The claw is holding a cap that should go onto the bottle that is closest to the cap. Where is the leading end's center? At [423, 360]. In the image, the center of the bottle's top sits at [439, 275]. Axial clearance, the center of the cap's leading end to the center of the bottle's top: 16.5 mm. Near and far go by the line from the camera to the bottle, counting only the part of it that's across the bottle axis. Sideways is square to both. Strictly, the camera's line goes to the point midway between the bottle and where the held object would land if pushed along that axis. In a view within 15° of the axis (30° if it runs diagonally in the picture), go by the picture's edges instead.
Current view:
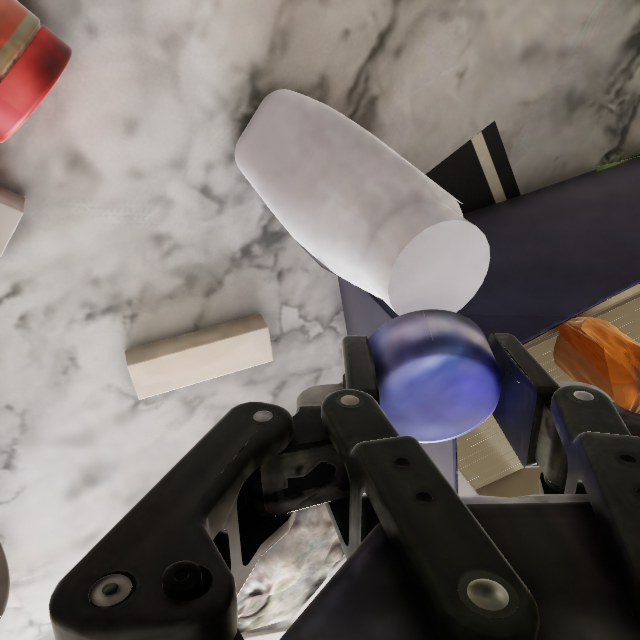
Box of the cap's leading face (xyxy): [358, 308, 487, 405]
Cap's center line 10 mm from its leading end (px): [428, 384]
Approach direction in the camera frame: [-0.36, -0.51, 0.78]
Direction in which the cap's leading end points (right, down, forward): [-0.01, -0.62, 0.79]
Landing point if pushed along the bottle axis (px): [397, 331]
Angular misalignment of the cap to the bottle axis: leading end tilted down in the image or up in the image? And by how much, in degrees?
18° up
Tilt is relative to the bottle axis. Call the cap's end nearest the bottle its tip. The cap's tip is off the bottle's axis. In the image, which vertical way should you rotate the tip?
Down
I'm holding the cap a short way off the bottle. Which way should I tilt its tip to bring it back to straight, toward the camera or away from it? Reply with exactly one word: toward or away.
toward
